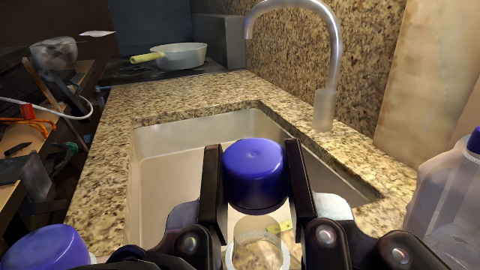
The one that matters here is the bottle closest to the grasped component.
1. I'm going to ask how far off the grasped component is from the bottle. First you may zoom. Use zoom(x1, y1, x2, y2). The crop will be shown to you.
zoom(180, 130, 320, 270)
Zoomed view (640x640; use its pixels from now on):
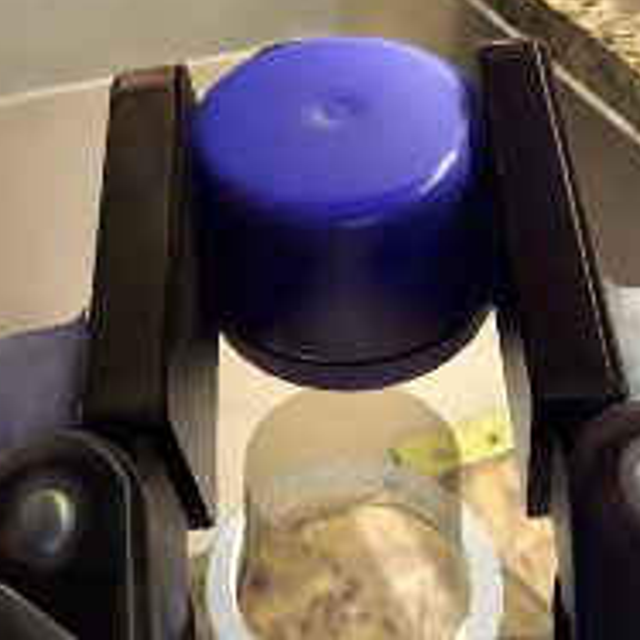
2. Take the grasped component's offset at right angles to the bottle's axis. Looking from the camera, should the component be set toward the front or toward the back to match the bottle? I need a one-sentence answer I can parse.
It should be set toward the front.
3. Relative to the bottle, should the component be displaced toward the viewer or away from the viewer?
Toward the viewer
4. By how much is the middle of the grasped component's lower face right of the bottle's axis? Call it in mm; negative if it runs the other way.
+0.1
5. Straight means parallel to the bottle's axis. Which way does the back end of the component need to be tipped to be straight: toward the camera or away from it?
The back end needs to be tipped away from the camera.
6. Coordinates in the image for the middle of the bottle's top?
(352, 458)
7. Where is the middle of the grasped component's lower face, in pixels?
(351, 280)
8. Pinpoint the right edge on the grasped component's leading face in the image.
(497, 274)
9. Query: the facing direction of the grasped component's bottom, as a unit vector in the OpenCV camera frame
[0.10, 0.84, 0.54]
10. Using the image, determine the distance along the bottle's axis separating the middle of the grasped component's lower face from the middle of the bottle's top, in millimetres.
19.1 mm
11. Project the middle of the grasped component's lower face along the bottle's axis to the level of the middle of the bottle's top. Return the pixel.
(352, 417)
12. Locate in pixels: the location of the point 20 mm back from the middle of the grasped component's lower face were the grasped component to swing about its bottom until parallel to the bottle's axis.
(349, 112)
